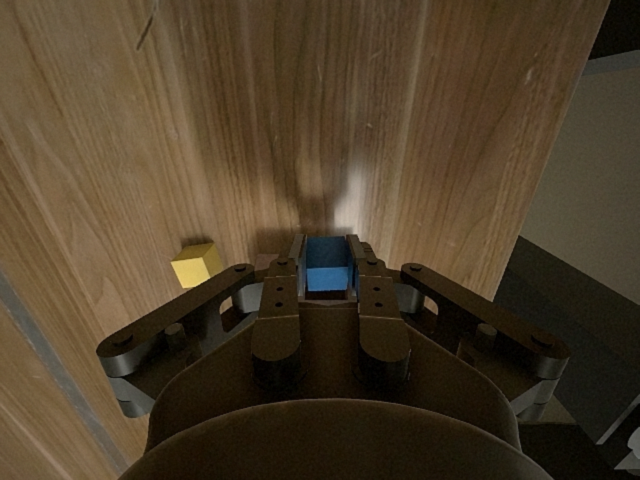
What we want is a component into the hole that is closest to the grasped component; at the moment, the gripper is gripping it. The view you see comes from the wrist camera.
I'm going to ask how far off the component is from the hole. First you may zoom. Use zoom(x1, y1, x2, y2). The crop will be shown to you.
zoom(280, 230, 380, 330)
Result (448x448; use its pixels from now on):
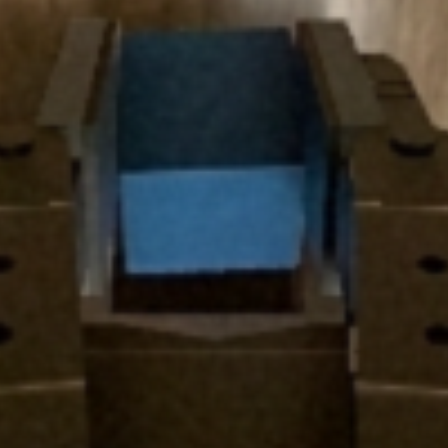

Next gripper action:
Twist the component 2.2° clockwise, as seen from its tail end. Shift the component 3.1 mm toward the camera. Then guide it straight in.
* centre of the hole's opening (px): x=202, y=227
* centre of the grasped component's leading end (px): x=207, y=199
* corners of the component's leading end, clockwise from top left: x=125, y=137, x=281, y=131, x=298, y=268, x=126, y=275
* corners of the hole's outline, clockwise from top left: x=111, y=149, x=292, y=149, x=305, y=314, x=103, y=314
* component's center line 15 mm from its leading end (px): x=208, y=140
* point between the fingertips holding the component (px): x=207, y=102
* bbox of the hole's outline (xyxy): [103, 149, 305, 314]
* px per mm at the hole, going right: 6.5
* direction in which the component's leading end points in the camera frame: [0.01, 0.67, 0.74]
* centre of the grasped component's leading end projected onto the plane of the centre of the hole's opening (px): x=207, y=210
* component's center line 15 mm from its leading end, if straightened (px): x=209, y=142
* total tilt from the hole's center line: 1.6°
